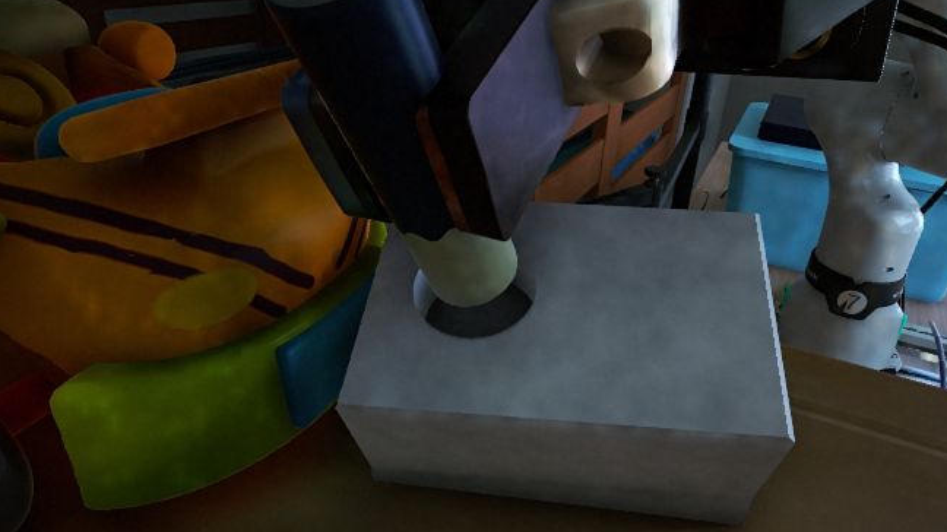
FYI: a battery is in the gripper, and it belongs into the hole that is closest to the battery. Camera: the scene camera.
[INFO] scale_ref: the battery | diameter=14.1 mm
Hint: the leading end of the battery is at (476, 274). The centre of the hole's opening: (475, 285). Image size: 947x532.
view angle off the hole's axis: 36 degrees
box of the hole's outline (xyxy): [413, 237, 536, 338]
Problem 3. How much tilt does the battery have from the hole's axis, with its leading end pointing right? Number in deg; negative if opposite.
11
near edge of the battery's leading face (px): (481, 310)
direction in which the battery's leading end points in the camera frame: [0.20, 0.58, 0.79]
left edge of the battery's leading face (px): (433, 286)
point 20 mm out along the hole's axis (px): (461, 197)
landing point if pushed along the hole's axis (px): (477, 282)
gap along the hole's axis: 2.2 mm
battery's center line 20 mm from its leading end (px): (434, 186)
